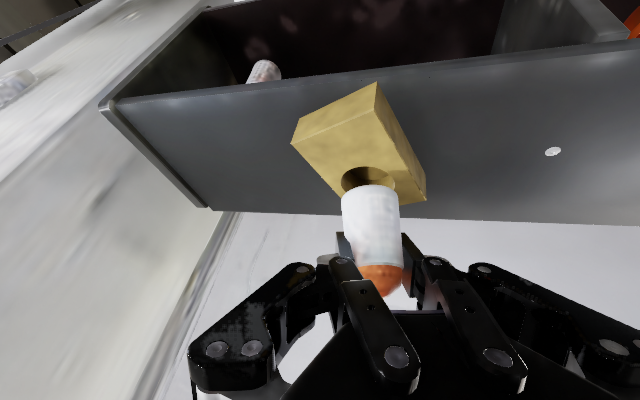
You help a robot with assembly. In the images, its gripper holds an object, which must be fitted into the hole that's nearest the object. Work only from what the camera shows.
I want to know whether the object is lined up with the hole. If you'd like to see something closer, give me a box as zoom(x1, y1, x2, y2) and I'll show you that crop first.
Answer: zoom(260, 110, 500, 350)
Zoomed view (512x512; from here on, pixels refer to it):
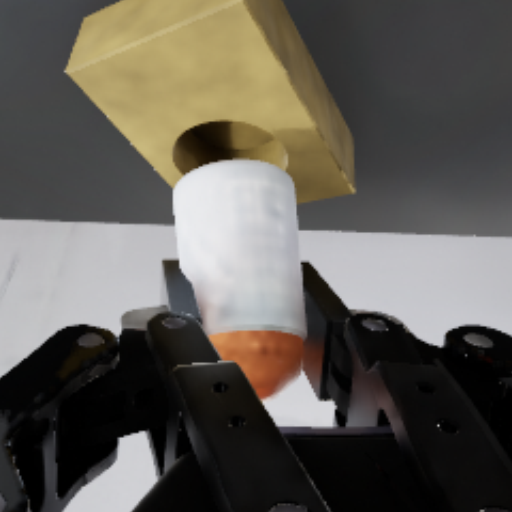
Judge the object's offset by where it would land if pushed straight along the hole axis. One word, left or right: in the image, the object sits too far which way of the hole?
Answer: right
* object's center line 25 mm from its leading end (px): [239, 266]
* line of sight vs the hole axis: 51°
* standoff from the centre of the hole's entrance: 15.4 mm
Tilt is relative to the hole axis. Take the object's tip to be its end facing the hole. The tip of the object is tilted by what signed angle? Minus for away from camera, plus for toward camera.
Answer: +8°
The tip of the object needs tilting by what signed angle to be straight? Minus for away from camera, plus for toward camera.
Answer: -8°
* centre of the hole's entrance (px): [228, 159]
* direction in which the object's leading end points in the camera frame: [0.00, -0.89, 0.46]
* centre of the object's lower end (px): [231, 186]
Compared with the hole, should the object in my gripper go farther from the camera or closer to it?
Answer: It should go farther from the camera.
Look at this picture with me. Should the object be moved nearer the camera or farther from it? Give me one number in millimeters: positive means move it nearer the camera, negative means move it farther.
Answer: -6.7 mm
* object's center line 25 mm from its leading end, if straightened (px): [224, 260]
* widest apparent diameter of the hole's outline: 116 px
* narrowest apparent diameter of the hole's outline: 72 px
